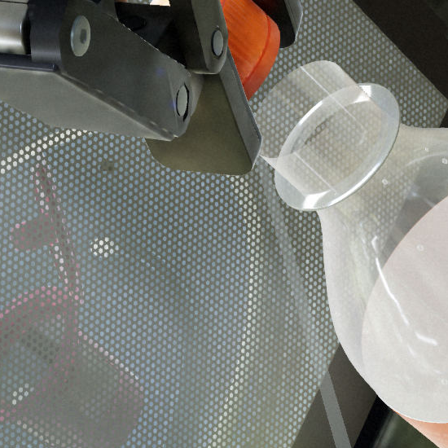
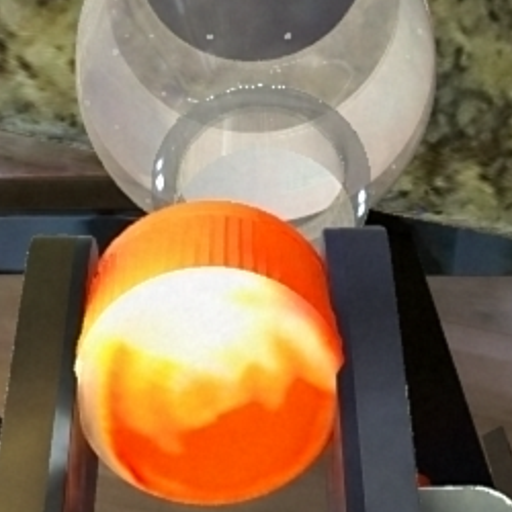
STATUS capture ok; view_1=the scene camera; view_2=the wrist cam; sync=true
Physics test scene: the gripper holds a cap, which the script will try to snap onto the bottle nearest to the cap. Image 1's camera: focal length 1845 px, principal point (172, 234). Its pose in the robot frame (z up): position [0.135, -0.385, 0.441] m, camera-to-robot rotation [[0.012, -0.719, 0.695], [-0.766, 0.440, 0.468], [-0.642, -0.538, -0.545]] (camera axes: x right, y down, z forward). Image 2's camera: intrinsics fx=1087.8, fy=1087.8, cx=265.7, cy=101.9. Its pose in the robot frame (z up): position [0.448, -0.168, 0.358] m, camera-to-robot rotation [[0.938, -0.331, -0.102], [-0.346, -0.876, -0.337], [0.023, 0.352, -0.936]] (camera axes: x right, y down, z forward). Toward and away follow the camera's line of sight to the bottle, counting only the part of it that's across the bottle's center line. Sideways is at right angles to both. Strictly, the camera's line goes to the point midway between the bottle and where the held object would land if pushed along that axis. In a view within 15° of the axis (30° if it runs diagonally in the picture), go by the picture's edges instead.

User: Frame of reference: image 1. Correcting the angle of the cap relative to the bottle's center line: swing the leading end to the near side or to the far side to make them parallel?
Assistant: Far side
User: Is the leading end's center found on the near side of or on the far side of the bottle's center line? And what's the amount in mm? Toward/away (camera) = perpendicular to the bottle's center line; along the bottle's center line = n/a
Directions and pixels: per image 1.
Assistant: 4.2 mm to the near side
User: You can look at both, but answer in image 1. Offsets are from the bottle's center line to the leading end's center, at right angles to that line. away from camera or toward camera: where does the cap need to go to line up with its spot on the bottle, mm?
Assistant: away from camera, 4.2 mm
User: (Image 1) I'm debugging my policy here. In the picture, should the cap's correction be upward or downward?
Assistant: Upward
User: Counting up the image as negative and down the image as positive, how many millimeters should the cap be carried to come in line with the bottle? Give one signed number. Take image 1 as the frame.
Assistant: -5.1 mm
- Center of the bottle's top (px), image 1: (333, 143)
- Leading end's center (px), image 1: (224, 74)
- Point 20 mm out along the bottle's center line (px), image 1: (277, 89)
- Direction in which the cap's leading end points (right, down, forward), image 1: [0.66, 0.55, 0.51]
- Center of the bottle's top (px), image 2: (261, 191)
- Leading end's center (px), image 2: (211, 315)
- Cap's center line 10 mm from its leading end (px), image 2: (210, 360)
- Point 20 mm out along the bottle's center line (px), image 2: (264, 256)
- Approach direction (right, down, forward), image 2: [-0.02, -0.35, 0.94]
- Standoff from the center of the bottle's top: 34.6 mm
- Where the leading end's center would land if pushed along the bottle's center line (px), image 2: (216, 190)
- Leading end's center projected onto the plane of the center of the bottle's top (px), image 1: (325, 168)
